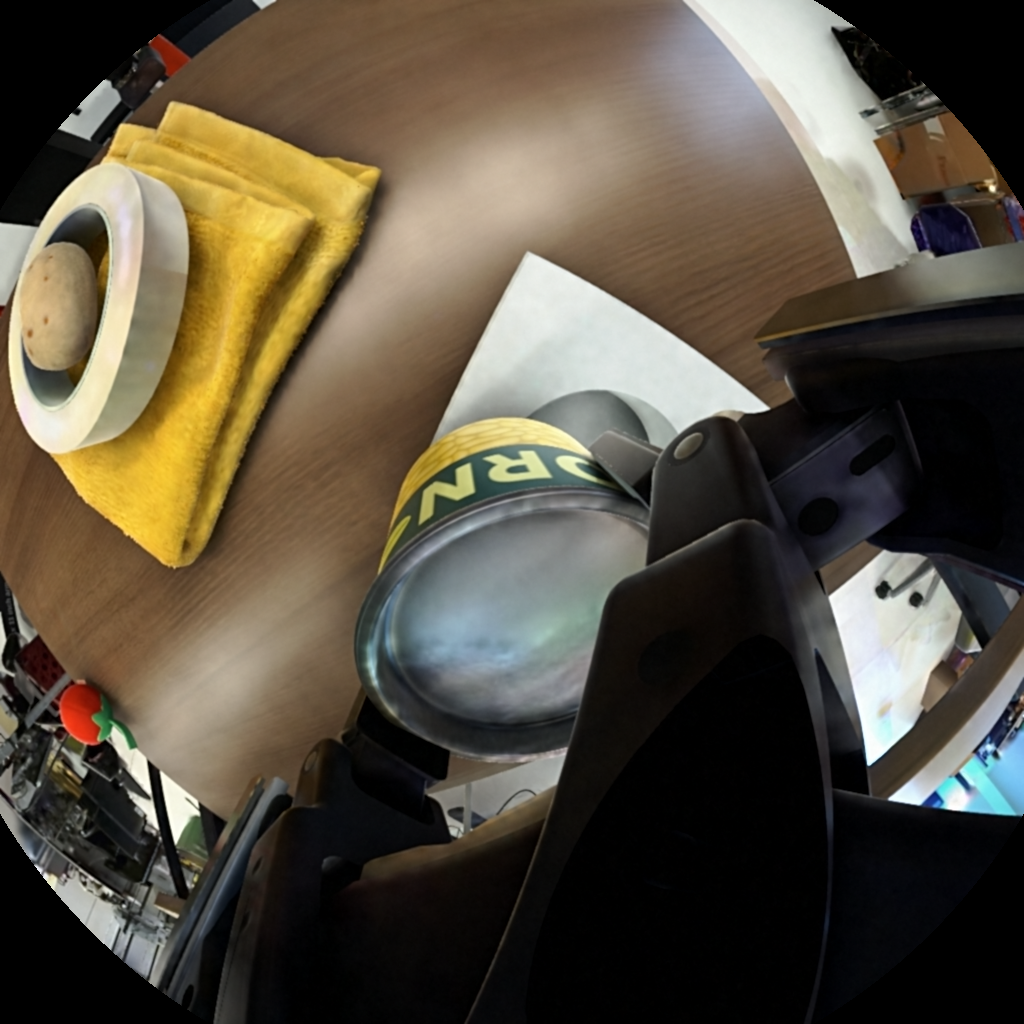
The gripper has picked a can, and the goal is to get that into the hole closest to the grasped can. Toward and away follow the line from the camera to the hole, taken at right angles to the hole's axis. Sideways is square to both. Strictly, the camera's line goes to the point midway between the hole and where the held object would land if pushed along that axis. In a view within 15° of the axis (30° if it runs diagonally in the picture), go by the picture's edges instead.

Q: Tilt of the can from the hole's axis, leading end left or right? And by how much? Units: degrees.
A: Left, 2°

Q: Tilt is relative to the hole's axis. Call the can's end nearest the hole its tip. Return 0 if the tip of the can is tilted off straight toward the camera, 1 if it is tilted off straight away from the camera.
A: 0

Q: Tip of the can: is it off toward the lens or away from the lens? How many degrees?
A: Toward the lens, 6°
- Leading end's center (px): (505, 525)
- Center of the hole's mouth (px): (596, 497)
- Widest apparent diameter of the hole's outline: 208 px
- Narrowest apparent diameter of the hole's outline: 191 px
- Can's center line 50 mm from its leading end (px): (540, 644)
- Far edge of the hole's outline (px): (627, 579)
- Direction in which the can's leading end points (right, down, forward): [-0.14, -0.42, 0.90]
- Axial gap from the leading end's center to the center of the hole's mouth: 0.36 cm
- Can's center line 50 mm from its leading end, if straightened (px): (519, 630)
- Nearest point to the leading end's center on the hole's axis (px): (599, 501)
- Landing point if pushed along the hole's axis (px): (504, 520)
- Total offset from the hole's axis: 2.85 cm
